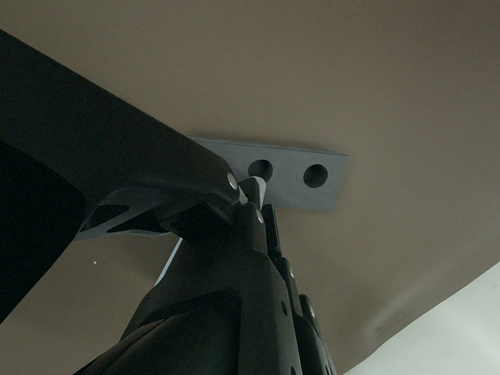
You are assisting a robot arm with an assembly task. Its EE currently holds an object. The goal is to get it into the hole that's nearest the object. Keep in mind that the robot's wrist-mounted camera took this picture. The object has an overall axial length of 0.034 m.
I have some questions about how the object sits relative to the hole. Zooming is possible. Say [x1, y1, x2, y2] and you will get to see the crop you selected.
[210, 130, 310, 230]
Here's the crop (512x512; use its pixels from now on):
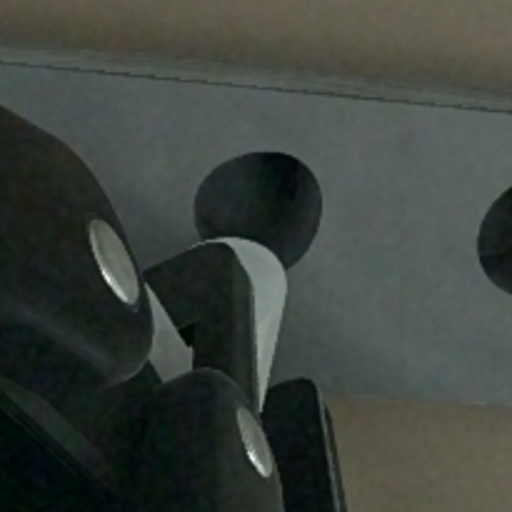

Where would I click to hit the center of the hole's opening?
[259, 214]

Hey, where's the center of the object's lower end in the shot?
[229, 288]

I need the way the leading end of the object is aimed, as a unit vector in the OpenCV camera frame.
[0.16, -0.48, 0.86]

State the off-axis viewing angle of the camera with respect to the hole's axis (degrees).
16°

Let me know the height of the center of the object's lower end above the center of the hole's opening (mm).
3.4 mm

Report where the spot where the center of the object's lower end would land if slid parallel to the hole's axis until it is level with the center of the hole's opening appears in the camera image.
[227, 280]

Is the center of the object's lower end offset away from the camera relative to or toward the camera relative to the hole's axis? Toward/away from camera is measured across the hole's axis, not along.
Away

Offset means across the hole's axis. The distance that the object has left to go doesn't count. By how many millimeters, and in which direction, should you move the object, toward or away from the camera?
7.5 mm toward the camera

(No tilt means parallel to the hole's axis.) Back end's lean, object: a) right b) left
b

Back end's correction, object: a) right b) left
a
